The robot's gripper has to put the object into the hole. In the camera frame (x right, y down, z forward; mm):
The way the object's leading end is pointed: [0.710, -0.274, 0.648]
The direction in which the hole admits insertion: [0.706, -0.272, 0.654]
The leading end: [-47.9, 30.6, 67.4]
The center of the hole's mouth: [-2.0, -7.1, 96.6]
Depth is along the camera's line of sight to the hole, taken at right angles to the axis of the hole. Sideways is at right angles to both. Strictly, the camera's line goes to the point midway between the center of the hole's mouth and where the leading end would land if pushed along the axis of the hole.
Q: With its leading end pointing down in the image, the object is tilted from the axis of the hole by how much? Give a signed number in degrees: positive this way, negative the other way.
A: 0

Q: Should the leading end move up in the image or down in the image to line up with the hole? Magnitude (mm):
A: up, 18.3 mm

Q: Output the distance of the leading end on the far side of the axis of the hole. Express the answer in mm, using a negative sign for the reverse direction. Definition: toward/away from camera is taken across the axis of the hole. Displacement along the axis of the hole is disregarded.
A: 15.2

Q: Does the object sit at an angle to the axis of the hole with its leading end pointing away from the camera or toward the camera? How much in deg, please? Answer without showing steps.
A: 0°
